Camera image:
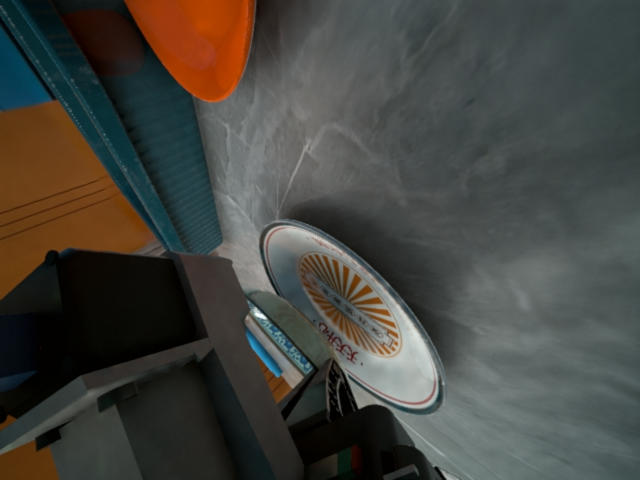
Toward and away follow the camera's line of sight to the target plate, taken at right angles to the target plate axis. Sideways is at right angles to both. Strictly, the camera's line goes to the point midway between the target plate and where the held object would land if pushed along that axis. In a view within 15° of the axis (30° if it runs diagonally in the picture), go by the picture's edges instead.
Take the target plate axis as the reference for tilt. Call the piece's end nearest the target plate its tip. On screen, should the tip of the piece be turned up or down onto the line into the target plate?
down
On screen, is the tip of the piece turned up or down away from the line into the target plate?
up
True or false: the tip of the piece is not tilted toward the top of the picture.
False
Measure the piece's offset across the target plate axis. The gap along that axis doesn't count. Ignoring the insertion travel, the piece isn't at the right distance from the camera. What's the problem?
It's too far from the camera.
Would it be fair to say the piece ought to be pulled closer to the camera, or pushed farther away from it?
pulled
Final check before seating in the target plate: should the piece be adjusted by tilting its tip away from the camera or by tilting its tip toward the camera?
It should be adjusted by tilting its tip 5° away from the camera.
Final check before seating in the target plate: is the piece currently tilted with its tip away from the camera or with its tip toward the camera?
It is tilted with its tip 5° toward the camera.
